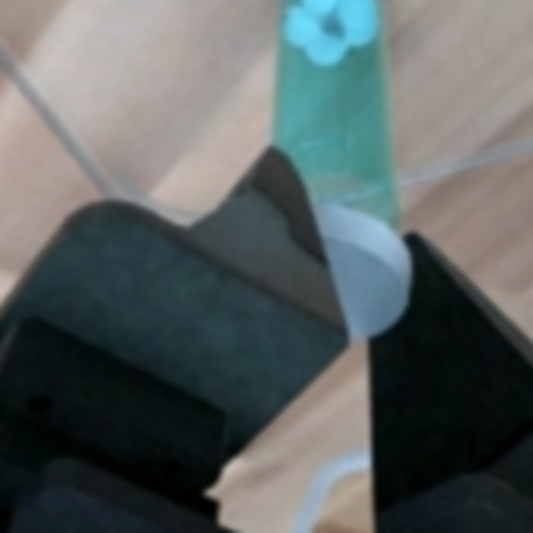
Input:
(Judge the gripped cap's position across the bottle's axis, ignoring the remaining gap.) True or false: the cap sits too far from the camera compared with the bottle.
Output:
False

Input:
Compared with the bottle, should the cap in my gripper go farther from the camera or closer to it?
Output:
It should go farther from the camera.

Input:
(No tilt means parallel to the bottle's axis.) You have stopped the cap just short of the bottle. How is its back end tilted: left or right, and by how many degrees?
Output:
Left, 8°
